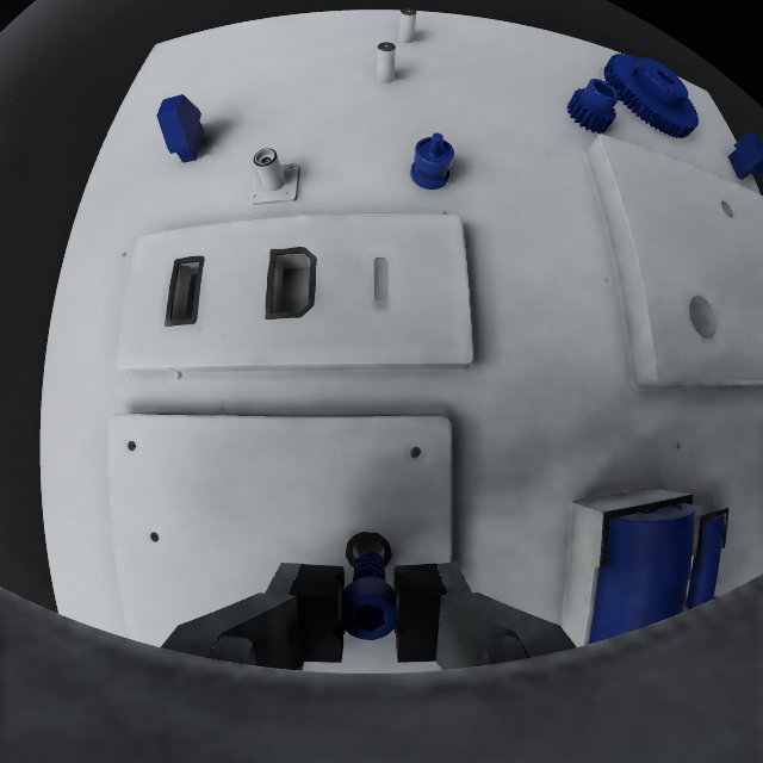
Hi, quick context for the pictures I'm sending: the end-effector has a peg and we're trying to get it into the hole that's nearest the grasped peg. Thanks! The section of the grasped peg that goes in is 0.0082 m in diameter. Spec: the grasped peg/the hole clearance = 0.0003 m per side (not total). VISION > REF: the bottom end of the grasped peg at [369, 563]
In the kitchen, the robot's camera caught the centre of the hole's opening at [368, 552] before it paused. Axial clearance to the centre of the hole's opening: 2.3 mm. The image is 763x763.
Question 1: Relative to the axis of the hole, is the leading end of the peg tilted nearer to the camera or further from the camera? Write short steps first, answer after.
If it were straight, the peg would be seen about 19° from end-on
It's seen about 26° from end-on
Its tail end leans 26 - 19 = 7° further from the camera, so its leading end points nearer to the camera
So: Nearer
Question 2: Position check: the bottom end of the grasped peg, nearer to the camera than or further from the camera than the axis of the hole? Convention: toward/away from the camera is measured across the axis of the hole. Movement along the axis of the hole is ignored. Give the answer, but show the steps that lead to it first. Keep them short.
Leading end at [369, 563], hole at [368, 552]
Gap along the axis ≈ 2.3 mm
Pushed straight in, it lands at [369, 560]
Its miss has a component of 7.7 px further from the camera
Scale that way ≈ 3.22 px/mm
Offset = 7.7 / 3.22 = 2.4 mm
So: Further
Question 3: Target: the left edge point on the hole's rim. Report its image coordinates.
[352, 551]
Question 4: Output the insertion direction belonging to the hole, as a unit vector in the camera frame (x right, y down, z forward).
[-0.02, 0.14, 0.99]
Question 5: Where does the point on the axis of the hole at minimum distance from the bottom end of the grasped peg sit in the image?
[368, 555]
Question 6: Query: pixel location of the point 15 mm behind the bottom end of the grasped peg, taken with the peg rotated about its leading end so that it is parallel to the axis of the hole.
[368, 582]
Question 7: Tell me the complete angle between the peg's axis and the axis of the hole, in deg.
7
